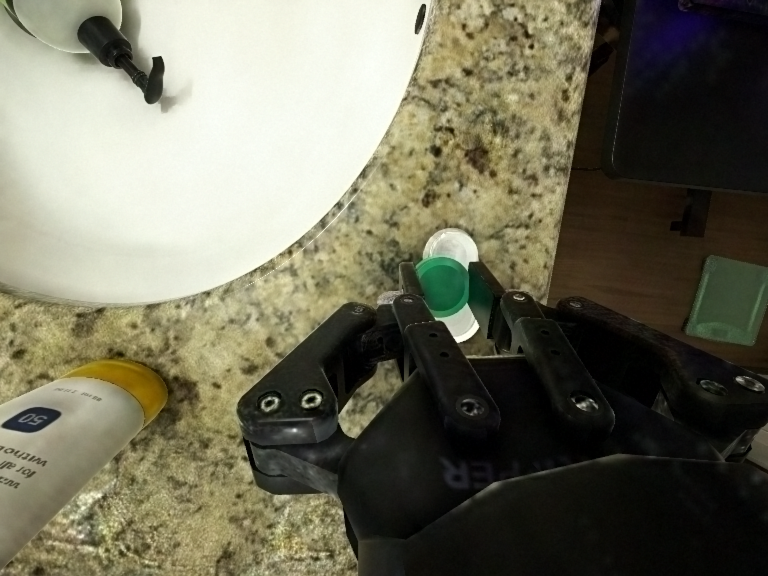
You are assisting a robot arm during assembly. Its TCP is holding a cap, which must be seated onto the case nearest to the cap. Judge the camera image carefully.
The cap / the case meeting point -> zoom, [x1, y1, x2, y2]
[330, 200, 500, 370]
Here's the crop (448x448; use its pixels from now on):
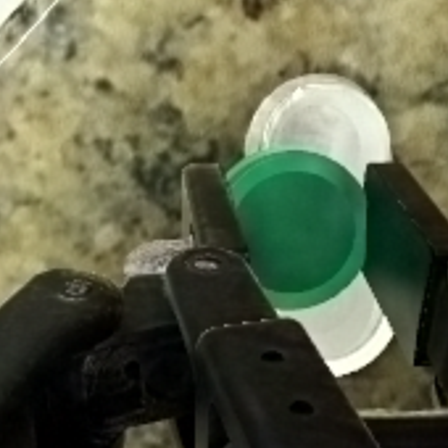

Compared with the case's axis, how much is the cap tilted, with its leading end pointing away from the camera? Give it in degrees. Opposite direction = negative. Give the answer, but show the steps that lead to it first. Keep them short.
Leading end at (284, 223)
10 mm back along its center line: (294, 234)
If it were straight, that would be at (299, 230)
The difference has a component of 4.4 px nearer to the camera
At about 5.12 px/mm, that's 4.4 / 5.12 = 0.9 mm
Its tail end leans asin(0.9 / 10) = 5° that way, so its leading end points further from the camera
Answer: 5

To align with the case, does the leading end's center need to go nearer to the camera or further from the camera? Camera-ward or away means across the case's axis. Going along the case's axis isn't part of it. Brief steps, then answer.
Leading end at (284, 223), case at (329, 149)
Gap along the axis ≈ 9.3 mm
Pushed straight on, it lands at (270, 217)
Its miss has a component of 36.1 px nearer to the camera
Scale that way ≈ 4.62 px/mm
Offset = 36.1 / 4.62 = 7.8 mm
Answer: Further

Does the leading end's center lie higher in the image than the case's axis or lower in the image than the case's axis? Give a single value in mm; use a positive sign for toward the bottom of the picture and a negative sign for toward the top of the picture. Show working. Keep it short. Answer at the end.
Leading end at (284, 223), case at (329, 149)
Gap along the axis ≈ 9.3 mm
Pushed straight on, it lands at (270, 217)
Its miss has a component of 81.5 px toward the bottom of the picture
Scale that way ≈ 4.85 px/mm
Offset = 81.5 / 4.85 = 16.8 mm
Answer: 16.8

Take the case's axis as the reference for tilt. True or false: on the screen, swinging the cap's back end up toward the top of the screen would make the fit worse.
False
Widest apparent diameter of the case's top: 131 px
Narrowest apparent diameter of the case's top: 123 px
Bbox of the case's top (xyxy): [266, 83, 391, 213]
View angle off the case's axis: 20°
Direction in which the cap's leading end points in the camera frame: [-0.04, -0.21, 0.98]
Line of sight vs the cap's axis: 16°
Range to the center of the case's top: 19.3 cm
